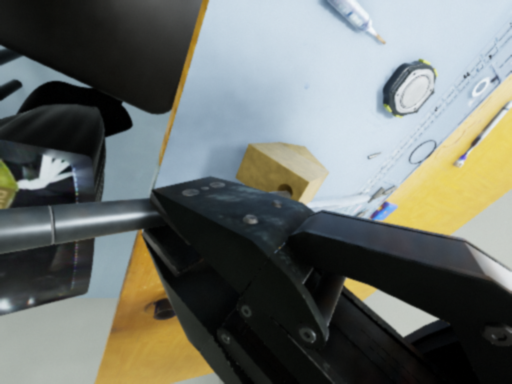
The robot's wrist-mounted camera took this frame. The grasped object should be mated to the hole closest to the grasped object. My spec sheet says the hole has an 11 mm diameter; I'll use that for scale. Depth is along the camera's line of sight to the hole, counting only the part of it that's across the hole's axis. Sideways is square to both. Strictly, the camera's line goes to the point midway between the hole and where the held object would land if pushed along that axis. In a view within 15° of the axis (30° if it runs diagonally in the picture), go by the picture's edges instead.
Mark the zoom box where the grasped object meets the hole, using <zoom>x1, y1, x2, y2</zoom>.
<zoom>240, 140, 340, 240</zoom>
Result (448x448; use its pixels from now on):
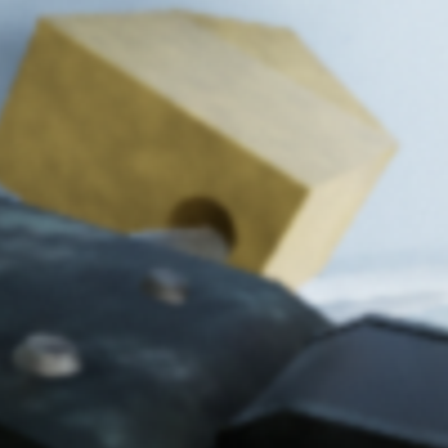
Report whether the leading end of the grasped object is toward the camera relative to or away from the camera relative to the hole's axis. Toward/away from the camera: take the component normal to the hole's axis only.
toward
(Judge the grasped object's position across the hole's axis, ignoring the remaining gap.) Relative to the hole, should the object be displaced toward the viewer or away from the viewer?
Away from the viewer
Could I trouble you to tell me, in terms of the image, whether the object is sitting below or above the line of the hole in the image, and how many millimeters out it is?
Below, 3 mm
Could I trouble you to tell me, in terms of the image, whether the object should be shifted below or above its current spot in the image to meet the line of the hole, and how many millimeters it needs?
Above, 3 mm
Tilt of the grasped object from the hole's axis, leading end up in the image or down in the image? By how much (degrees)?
Hard to tell from this view: somewhere between 14 degrees up and 17 degrees down. I'd look again from closer, or from another side.
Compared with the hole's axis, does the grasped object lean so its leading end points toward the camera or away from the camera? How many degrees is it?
Unclear from this view: probably between 19 degrees toward and 13 degrees away. I'd look again from closer, or from another side.
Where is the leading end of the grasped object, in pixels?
x=210, y=251
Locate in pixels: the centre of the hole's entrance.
x=200, y=233
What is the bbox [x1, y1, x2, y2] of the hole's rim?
[166, 196, 235, 270]
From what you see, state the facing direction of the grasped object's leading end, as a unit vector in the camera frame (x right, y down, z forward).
[0.68, -0.06, 0.74]
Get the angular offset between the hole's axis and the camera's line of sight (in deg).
28 degrees
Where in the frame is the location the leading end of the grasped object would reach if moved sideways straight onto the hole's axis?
x=184, y=241
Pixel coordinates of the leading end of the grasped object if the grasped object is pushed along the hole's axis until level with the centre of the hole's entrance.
x=226, y=242
